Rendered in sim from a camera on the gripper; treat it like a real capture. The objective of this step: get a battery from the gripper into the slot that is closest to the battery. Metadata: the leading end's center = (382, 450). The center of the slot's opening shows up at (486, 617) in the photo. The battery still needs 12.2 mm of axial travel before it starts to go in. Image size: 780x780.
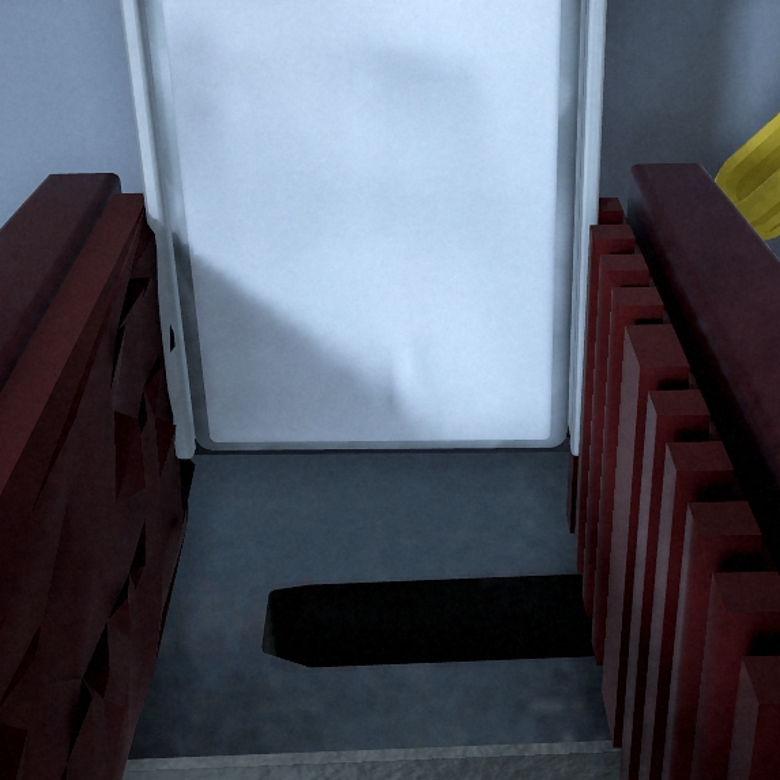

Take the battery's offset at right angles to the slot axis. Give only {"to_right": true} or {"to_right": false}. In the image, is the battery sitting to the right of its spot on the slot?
{"to_right": false}
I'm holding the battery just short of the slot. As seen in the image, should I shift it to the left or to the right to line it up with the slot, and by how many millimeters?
To the right, 5.8 mm
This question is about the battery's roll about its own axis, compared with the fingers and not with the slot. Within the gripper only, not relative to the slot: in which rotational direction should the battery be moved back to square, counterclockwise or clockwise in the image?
Counterclockwise
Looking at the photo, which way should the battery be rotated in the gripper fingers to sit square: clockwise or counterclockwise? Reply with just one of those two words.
counterclockwise
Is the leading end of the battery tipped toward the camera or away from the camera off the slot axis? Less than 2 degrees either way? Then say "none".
none
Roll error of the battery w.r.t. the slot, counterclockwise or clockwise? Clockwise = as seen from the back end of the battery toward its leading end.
Clockwise
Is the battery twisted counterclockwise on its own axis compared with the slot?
No
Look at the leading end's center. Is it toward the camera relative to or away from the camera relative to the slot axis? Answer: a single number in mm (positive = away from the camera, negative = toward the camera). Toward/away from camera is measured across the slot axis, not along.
0.1
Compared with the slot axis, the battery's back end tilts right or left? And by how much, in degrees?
0.7 degrees right
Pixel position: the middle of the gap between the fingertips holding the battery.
(379, 357)
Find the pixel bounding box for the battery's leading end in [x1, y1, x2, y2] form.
[174, 431, 589, 468]
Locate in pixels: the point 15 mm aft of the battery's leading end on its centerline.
(372, 201)
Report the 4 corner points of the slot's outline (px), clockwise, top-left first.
(269, 586), (696, 569), (724, 651), (258, 669)
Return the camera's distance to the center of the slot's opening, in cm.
8.4 cm
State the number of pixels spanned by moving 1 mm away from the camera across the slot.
10.1
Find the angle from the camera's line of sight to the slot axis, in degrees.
52.2
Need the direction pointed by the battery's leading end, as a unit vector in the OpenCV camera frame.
[0.03, 0.89, 0.46]
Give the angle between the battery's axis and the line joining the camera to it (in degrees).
60.1
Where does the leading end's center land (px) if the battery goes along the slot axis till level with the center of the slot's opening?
(392, 619)
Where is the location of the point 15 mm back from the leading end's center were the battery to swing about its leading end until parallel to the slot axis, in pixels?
(368, 202)
